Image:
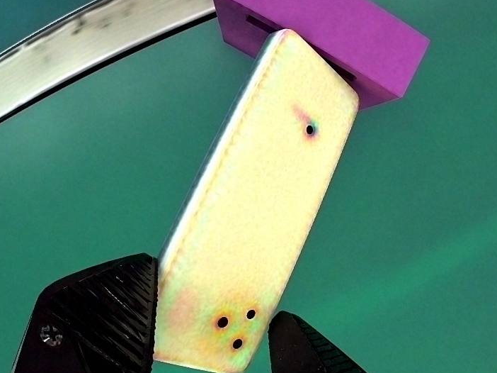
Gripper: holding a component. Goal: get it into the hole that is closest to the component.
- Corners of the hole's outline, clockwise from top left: (245, 12), (358, 77), (351, 81), (245, 20)
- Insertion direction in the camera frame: [0.49, -0.87, 0.04]
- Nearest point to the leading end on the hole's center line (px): (297, 52)
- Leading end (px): (322, 63)
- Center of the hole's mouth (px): (300, 47)
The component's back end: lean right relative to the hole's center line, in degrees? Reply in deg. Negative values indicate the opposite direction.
4
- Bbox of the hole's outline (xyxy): [245, 12, 358, 81]
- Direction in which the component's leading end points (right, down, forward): [0.40, -0.87, 0.28]
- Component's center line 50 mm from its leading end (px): (270, 178)
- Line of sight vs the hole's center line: 74 degrees
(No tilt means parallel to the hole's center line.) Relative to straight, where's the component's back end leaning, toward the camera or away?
It's leaning toward the camera.
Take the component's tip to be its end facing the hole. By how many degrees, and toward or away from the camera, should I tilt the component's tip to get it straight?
15 degrees, toward the camera.
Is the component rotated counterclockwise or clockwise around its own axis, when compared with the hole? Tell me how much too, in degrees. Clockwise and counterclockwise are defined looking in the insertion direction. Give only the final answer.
Clockwise, 32 degrees
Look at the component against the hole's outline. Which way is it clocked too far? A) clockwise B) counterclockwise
A
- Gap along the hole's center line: 2.5 mm
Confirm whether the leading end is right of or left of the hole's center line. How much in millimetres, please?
Right, 10.7 mm
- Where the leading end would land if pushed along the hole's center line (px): (325, 58)
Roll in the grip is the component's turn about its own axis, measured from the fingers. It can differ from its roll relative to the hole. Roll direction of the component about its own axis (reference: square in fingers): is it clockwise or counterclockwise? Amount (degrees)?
Clockwise, 14 degrees
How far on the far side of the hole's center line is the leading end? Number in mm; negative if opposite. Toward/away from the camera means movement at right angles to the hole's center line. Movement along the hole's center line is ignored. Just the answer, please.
-4.2
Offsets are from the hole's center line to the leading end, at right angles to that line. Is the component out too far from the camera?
No
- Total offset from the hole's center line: 11.5 mm
